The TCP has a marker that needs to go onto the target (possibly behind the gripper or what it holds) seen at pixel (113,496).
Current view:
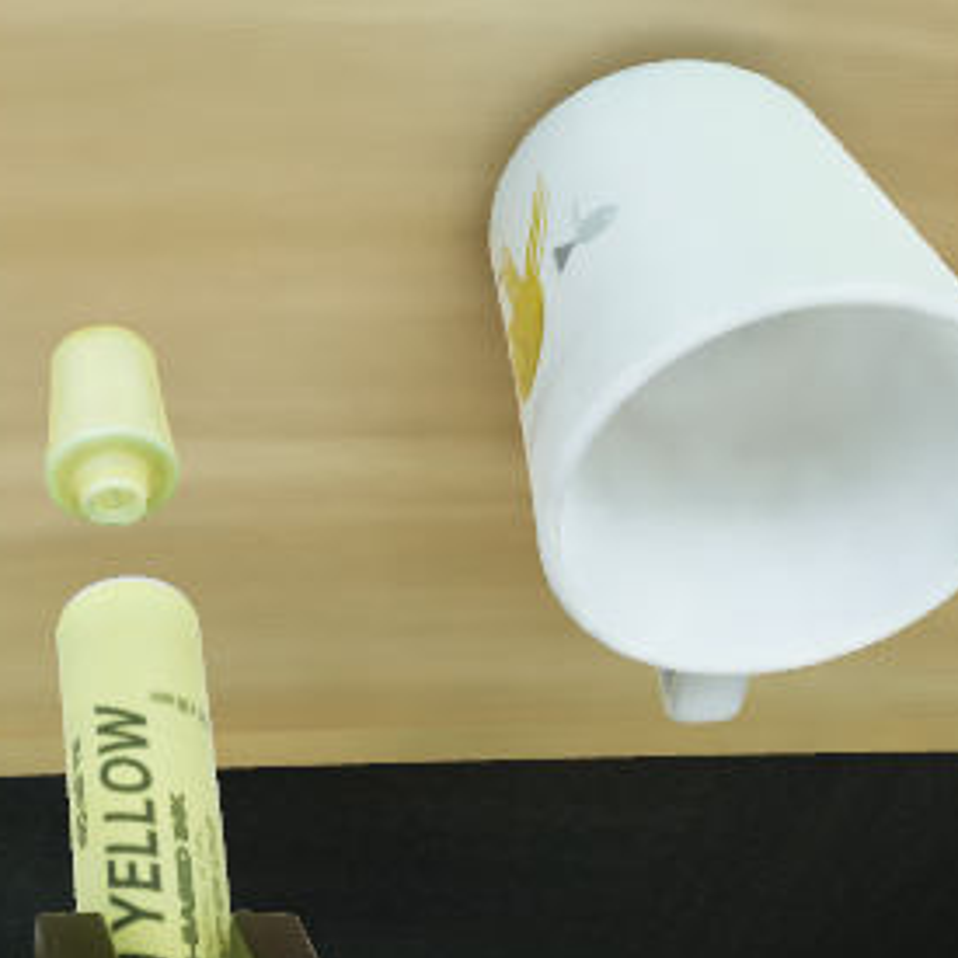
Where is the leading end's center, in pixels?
(126, 621)
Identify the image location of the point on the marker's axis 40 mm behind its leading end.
(151, 880)
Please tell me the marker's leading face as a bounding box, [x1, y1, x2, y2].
[56, 572, 196, 667]
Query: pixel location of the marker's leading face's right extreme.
(196, 616)
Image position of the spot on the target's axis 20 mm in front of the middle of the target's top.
(122, 606)
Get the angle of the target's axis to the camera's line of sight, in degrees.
45°
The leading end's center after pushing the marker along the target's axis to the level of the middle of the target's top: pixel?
(118, 509)
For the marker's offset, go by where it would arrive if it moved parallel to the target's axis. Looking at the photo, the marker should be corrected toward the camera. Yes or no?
Yes
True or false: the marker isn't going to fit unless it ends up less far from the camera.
True
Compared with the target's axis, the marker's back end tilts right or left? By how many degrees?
right, 1°
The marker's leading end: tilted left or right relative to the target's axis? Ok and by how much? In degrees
left, 1°
